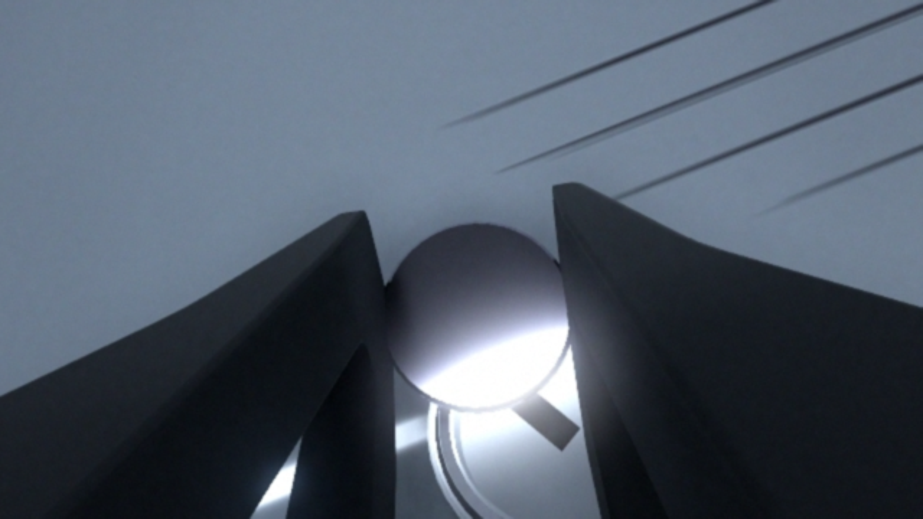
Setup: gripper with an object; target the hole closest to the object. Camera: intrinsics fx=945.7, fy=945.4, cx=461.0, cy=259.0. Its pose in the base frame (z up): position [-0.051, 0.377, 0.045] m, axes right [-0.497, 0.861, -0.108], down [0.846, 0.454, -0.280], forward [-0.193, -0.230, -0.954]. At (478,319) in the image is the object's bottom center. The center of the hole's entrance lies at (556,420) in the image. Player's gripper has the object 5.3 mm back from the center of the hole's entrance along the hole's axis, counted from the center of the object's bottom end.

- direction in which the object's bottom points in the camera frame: [0.11, 0.28, 0.95]
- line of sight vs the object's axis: 14°
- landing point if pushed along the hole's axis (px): (482,330)

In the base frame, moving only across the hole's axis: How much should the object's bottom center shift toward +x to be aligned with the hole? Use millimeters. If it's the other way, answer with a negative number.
5

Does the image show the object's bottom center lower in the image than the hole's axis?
no

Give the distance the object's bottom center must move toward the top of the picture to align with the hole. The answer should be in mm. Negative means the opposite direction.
-10

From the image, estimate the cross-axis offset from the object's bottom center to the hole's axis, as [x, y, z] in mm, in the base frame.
[4.8, 11.8, 0.0]

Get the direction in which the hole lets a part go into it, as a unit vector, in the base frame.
[0.00, 0.00, -1.00]

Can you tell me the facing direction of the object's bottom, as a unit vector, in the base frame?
[0.00, 0.00, -1.00]
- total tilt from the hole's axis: 0°
